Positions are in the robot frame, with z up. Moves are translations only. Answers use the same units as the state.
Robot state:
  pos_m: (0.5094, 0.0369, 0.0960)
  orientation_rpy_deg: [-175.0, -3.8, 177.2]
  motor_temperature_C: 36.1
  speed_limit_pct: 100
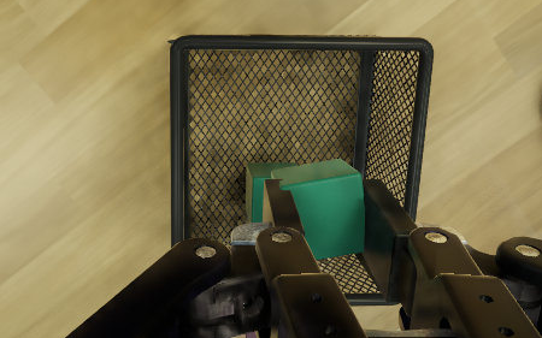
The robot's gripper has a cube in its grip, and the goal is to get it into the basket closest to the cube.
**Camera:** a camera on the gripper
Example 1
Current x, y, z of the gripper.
(0.5094, 0.0369, 0.0960)
